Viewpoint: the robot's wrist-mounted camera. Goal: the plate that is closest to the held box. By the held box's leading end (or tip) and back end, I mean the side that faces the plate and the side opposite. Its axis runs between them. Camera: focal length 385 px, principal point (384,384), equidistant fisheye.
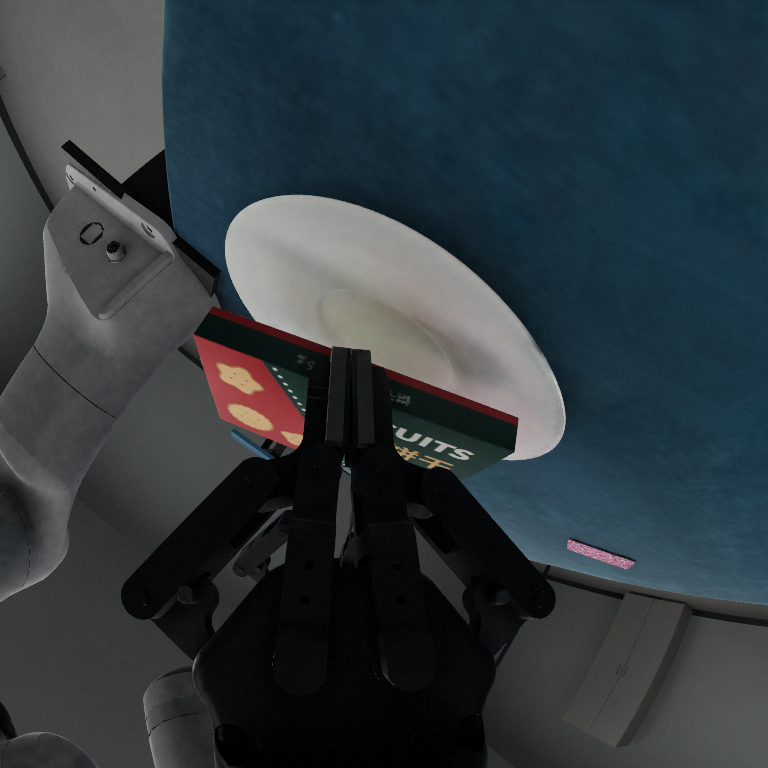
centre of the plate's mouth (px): (375,362)
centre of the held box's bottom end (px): (346,405)
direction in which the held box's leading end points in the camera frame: [0.28, -0.81, 0.52]
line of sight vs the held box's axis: 64°
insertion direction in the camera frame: [0.50, -0.79, 0.36]
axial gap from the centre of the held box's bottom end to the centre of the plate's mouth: 34 mm
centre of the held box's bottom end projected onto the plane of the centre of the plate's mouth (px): (379,355)
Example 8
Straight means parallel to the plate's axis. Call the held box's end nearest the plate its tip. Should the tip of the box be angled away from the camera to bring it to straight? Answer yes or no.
no
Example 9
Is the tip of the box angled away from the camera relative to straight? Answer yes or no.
yes
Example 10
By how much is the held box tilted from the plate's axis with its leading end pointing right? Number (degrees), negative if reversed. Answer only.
-11
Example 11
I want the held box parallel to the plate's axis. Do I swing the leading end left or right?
right
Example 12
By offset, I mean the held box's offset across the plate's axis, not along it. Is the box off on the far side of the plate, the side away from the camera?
No
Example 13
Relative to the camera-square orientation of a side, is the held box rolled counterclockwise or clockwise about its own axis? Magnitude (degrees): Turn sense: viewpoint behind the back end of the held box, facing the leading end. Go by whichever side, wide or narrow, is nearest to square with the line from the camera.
1° counterclockwise
